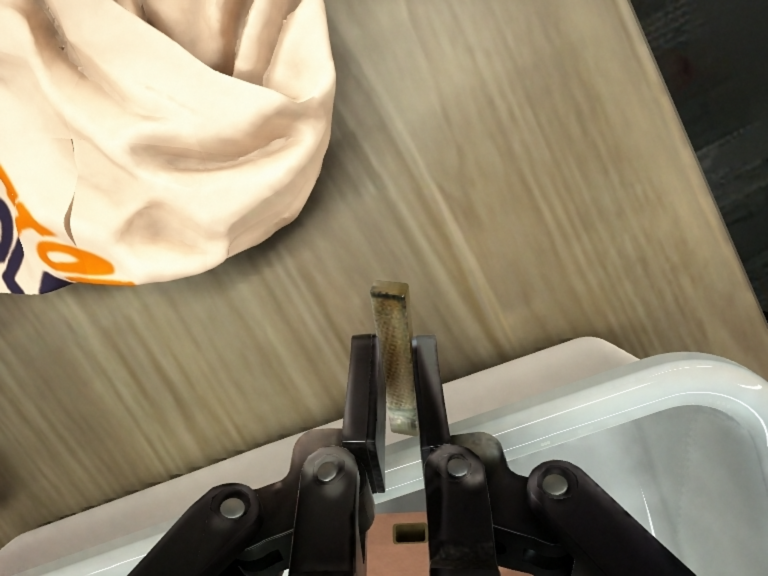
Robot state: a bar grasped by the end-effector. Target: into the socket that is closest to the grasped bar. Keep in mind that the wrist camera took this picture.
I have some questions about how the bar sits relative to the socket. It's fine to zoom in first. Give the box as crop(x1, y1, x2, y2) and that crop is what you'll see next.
crop(250, 236, 590, 576)
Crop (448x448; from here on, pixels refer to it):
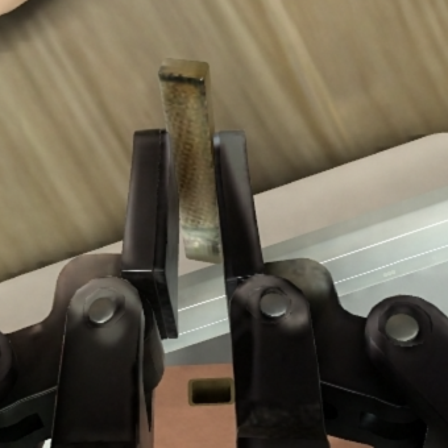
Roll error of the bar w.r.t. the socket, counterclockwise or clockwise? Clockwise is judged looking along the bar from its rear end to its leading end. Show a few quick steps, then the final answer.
Across its leading end, its midline runs from [187, 250] to [224, 257]
Matched to the socket, that would run from [186, 255] to [224, 252]
So it's rolled about 15° clockwise
Answer: clockwise
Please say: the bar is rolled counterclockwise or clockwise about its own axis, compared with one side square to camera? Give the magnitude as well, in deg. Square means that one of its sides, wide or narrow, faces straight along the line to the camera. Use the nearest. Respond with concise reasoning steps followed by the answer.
Across its leading end, its midline runs from [187, 250] to [224, 257]
Square to the camera, that would run from [186, 256] to [224, 251]
So it's rolled about 19° clockwise
Answer: clockwise, 19°
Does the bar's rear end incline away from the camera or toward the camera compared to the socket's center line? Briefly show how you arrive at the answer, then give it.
Leading end at [205, 254]
50 mm back along its center line: [188, 106]
If it were straight, that would be at [191, 83]
The difference has a component of 20.1 px toward the camera
At about 2.9 px/mm, that's 20.1 / 2.9 = 6.9 mm
Its rear end leans asin(6.9 / 50) = 8° that way, so its leading end points away from the camera
Answer: toward
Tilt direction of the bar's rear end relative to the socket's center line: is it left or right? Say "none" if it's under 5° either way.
none
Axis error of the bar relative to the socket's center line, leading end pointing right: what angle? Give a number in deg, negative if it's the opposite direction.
1
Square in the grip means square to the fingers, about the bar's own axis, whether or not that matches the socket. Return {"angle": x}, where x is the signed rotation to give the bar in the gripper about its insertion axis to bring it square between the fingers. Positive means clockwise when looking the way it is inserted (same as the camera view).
{"angle": -14}
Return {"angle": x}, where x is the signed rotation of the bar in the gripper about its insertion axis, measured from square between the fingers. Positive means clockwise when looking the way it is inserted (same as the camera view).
{"angle": 14}
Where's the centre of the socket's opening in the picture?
[211, 391]
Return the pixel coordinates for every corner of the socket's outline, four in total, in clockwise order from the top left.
[191, 381], [230, 379], [231, 402], [191, 404]
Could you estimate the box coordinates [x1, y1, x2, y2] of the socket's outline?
[191, 379, 231, 404]
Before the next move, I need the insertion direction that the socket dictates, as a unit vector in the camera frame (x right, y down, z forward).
[0.08, 0.83, 0.55]
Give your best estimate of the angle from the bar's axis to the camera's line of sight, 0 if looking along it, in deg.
34°
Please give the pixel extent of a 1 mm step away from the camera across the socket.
3.2
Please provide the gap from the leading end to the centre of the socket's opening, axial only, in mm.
60.1 mm
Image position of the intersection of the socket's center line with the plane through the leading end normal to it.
[197, 247]
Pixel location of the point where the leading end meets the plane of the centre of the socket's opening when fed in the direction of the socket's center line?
[217, 398]
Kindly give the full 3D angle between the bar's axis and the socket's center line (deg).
8°
